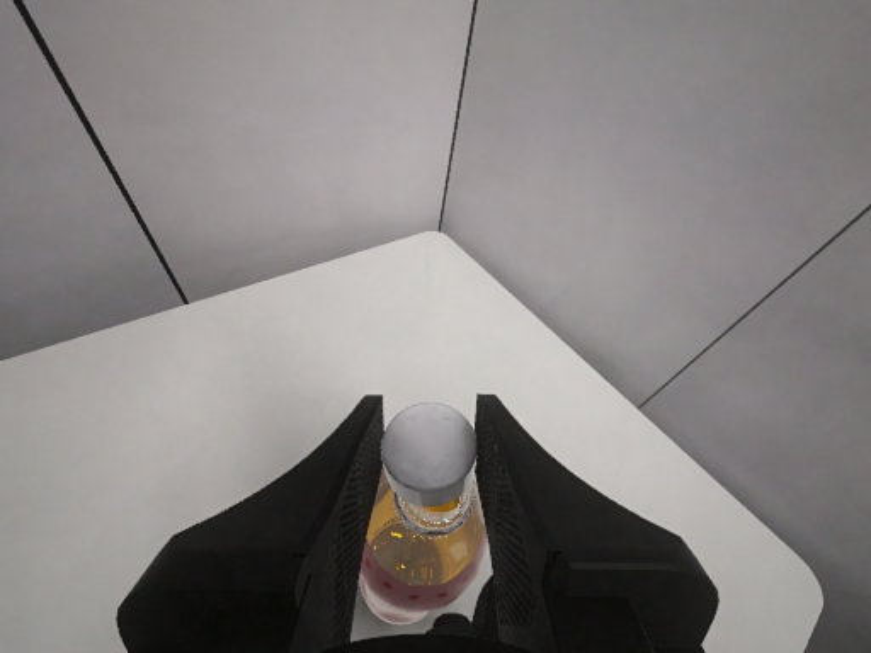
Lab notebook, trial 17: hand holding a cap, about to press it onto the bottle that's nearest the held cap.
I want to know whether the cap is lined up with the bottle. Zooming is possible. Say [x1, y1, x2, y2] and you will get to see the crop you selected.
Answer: [360, 410, 540, 590]
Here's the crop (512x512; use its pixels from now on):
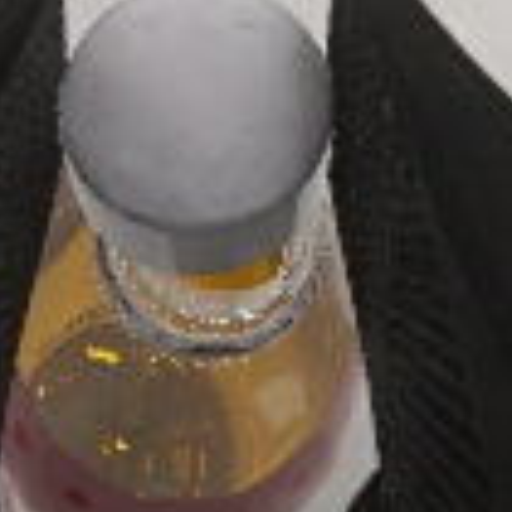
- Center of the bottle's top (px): (225, 188)
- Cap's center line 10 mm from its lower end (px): (196, 100)
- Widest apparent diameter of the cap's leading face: 260 px
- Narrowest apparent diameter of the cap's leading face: 245 px
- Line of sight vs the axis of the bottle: 20°
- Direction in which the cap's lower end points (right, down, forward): [0.01, 0.73, 0.69]
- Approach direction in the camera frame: [-0.13, 0.65, 0.75]
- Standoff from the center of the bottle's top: 5.7 mm
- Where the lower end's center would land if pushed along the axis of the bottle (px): (193, 161)
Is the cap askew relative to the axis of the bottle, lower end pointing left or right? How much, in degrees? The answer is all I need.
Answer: Right, 9°
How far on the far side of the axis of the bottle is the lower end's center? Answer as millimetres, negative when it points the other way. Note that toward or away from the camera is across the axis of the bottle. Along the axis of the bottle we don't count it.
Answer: 1.6
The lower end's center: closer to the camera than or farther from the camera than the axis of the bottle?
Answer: Farther
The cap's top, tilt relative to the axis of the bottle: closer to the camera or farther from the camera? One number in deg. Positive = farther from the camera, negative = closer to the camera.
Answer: 3
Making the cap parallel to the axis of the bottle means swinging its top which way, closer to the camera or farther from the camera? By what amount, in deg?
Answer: Closer, 3°
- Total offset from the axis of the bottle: 4.9 mm
